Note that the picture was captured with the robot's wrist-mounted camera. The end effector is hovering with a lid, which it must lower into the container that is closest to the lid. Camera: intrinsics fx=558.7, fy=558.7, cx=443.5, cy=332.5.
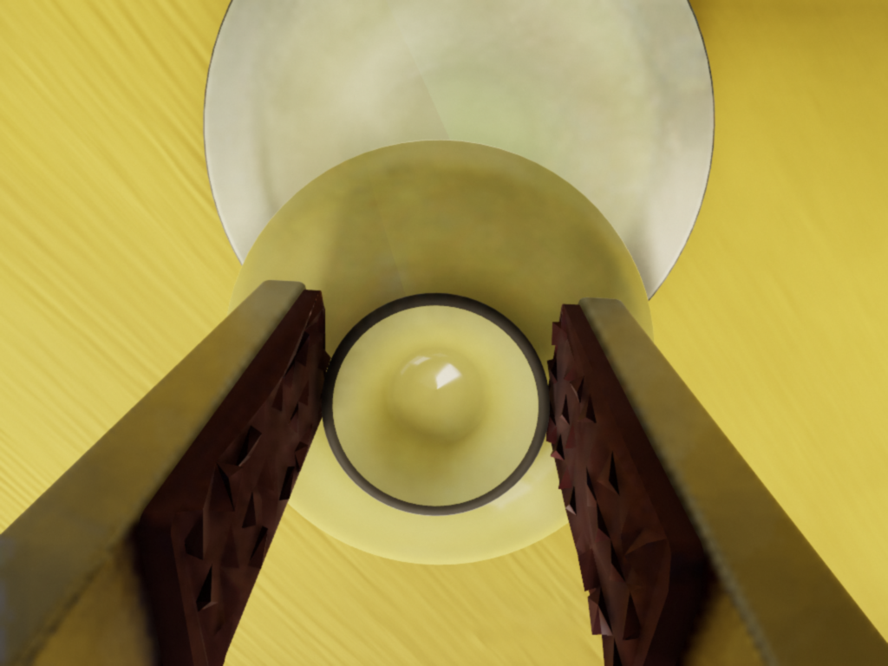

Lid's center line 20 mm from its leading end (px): (436, 387)
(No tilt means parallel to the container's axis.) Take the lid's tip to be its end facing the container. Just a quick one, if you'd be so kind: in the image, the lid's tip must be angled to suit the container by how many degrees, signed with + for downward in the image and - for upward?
-11°
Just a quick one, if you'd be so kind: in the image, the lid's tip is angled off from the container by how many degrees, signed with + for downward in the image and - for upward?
+11°
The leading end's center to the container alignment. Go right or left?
Right
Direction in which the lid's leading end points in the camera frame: [0.00, -0.13, 0.99]
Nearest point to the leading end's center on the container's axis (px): (455, 163)
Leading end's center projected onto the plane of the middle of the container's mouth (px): (441, 337)
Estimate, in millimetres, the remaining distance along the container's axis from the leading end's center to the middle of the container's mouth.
Hard to tell from nearly end-on: about 8 to 20 mm. A side view would settle it.
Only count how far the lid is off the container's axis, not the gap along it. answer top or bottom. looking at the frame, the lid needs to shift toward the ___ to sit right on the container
top
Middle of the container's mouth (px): (456, 161)
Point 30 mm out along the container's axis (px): (455, 169)
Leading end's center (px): (438, 361)
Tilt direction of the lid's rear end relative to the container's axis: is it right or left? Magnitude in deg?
1 degree right
